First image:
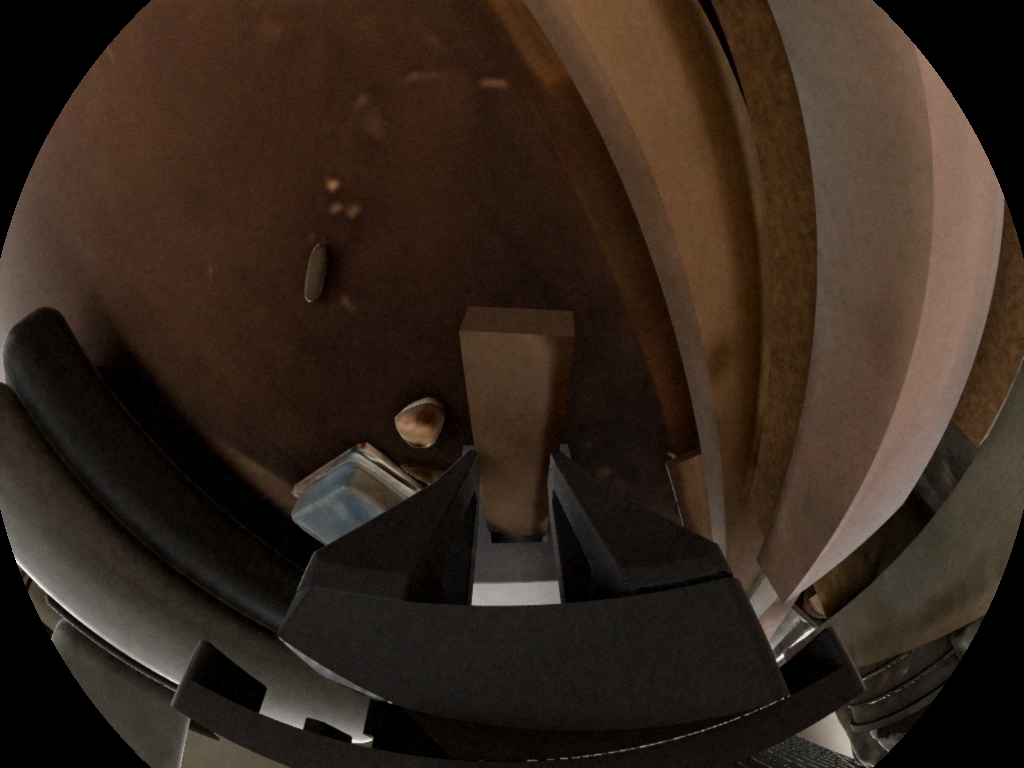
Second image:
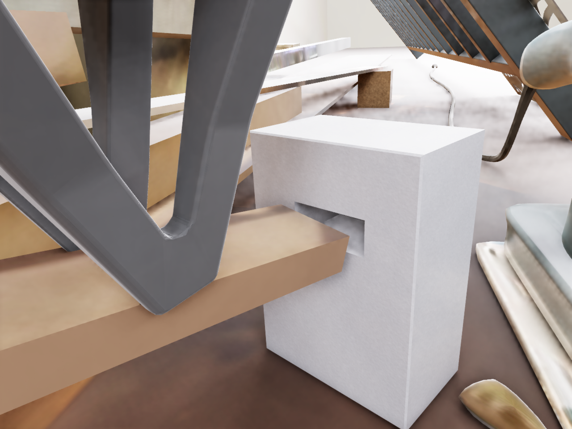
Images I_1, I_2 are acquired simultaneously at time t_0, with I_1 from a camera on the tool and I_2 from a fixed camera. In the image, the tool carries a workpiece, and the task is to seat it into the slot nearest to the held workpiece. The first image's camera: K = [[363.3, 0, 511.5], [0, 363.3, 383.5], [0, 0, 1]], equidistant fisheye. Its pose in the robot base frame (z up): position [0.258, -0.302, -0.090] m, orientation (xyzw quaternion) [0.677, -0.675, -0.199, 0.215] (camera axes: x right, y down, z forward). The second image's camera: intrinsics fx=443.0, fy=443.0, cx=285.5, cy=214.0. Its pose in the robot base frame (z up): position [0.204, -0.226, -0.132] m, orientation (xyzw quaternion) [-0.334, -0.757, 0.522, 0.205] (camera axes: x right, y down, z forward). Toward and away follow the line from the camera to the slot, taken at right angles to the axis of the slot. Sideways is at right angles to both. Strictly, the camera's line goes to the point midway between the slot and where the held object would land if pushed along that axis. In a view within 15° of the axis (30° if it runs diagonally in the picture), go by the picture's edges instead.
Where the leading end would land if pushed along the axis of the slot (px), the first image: (517, 533)
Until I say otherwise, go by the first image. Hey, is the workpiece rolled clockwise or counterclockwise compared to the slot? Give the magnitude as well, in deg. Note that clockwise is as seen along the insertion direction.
Clockwise, 8.1 deg
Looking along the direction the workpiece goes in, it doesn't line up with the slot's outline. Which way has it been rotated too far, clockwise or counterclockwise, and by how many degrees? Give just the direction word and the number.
clockwise 8.1
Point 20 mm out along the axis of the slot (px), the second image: (284, 249)
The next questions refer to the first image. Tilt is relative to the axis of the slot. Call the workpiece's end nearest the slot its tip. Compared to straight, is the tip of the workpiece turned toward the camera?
No
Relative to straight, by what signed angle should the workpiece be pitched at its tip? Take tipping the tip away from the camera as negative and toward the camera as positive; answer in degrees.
+8.9°
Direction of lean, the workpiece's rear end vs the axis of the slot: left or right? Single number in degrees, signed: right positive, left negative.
-0.8
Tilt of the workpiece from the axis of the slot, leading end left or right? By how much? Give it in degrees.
Right, 0.8 deg
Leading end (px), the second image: (309, 236)
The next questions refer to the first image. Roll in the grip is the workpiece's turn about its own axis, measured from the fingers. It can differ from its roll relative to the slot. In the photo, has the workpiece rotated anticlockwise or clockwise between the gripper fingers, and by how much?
It has rotated 6.9° clockwise between the fingers.
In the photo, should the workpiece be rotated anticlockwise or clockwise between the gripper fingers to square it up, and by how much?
It should be rotated 6.9° anticlockwise between the fingers.
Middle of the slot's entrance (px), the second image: (327, 228)
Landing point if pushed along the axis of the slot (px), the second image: (328, 227)
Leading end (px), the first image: (517, 523)
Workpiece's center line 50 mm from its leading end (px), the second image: (168, 277)
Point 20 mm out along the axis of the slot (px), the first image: (519, 509)
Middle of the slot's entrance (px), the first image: (518, 532)
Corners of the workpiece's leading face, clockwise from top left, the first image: (491, 510), (547, 515), (545, 536), (488, 531)
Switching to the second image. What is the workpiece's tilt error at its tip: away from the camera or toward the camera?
The tip is off by 6.1° away from the camera.
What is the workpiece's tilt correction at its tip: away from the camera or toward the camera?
The tip needs 6.1° toward the camera.
